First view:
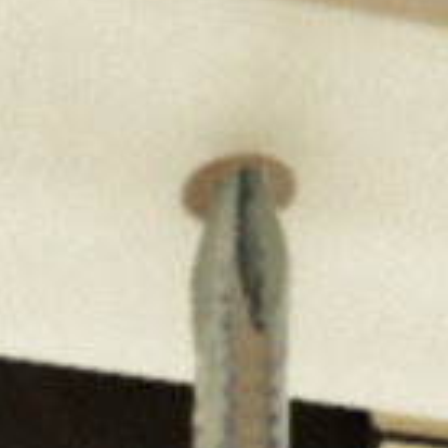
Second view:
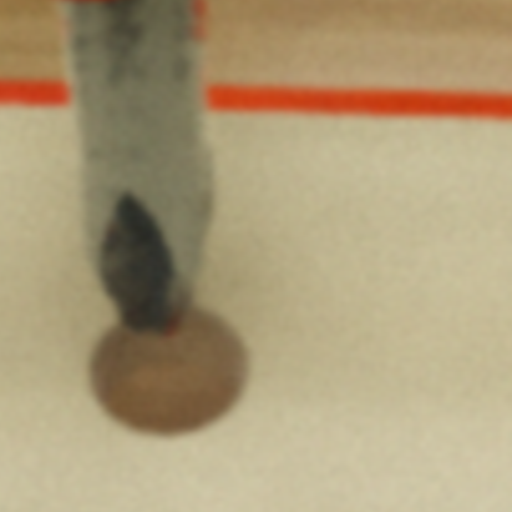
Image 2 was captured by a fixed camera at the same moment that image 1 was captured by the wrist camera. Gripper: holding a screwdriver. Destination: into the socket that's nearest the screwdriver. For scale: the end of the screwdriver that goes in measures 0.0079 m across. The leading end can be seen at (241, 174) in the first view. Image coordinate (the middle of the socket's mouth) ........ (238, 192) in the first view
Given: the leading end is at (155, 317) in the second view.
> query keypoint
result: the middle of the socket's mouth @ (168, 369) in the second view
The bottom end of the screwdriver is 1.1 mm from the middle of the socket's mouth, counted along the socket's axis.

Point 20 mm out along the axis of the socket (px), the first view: (238, 351)
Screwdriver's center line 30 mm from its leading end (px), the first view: (241, 418)
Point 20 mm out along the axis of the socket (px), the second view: (159, 228)
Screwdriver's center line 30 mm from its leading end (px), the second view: (137, 83)
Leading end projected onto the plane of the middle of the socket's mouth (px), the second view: (156, 324)
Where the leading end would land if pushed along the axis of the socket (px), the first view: (241, 165)

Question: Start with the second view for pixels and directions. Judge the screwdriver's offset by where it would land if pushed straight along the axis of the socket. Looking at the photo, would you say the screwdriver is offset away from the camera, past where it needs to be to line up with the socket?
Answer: Yes

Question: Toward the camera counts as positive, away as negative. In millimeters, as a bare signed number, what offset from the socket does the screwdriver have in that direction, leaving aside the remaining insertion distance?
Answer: -4.6

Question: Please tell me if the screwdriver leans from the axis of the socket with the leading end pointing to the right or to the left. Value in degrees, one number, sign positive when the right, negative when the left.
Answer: 0

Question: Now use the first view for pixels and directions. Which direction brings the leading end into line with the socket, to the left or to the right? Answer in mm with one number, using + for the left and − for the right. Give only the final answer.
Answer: 0.3
